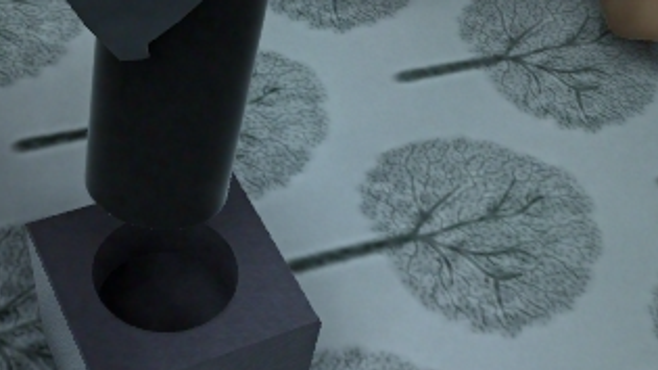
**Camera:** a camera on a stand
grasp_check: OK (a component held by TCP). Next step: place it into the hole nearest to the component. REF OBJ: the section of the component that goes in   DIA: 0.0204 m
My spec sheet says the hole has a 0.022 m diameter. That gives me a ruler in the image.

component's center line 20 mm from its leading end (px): (174, 61)
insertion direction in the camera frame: [-0.10, 0.56, 0.82]

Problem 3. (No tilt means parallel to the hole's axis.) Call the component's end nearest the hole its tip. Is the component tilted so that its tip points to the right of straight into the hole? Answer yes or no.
no
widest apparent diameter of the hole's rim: 146 px
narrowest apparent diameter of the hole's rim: 118 px
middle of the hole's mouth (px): (165, 270)
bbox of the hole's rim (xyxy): [92, 214, 238, 332]
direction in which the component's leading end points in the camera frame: [-0.20, 0.70, 0.69]
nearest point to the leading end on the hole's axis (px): (166, 214)
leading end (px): (156, 183)

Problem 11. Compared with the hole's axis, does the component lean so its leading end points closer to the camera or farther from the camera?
closer
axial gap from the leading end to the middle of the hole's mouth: 1.4 cm
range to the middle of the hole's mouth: 14.8 cm

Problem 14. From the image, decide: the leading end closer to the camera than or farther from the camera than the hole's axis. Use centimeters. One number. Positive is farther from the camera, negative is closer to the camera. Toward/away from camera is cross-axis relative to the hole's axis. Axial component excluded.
0.6

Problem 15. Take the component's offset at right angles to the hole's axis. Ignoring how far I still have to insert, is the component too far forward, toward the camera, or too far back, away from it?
It's too far back.
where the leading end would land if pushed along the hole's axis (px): (156, 240)
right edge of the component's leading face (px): (227, 190)
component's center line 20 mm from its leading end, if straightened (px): (157, 78)
